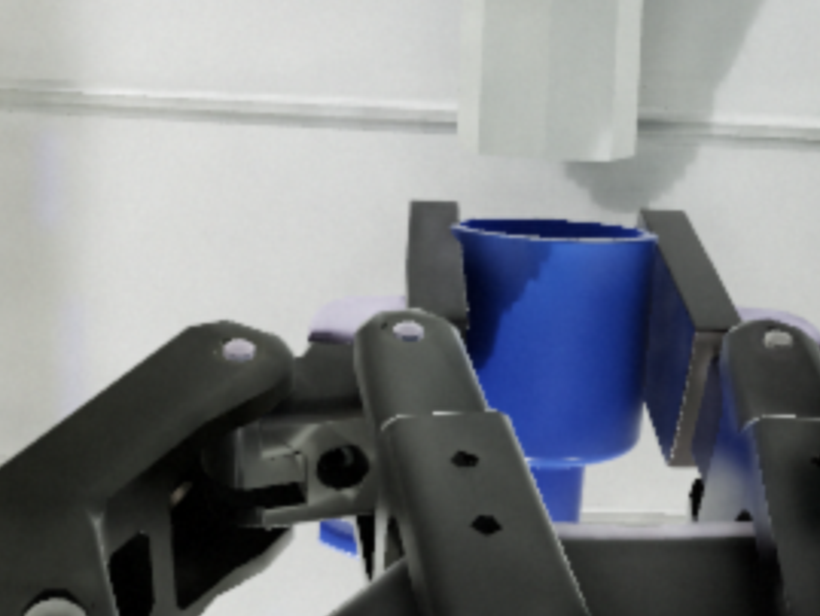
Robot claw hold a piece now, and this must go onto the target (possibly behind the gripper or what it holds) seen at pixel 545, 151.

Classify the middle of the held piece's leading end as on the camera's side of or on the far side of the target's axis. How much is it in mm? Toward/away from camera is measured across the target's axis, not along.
Can't tell exactly from this view: somewhere between 11 mm to the camera's side and 9 mm to the far side. A closer look or another angle would help.
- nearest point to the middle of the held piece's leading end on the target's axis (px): (541, 227)
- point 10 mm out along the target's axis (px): (541, 222)
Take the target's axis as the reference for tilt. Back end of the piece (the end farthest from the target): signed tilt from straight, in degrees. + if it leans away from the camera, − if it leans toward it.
-3°
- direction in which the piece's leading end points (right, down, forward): [0.05, -1.00, 0.00]
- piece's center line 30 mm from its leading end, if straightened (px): (539, 429)
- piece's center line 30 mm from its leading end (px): (539, 432)
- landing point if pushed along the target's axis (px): (557, 152)
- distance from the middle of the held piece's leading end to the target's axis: 2 mm
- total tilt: 3 degrees
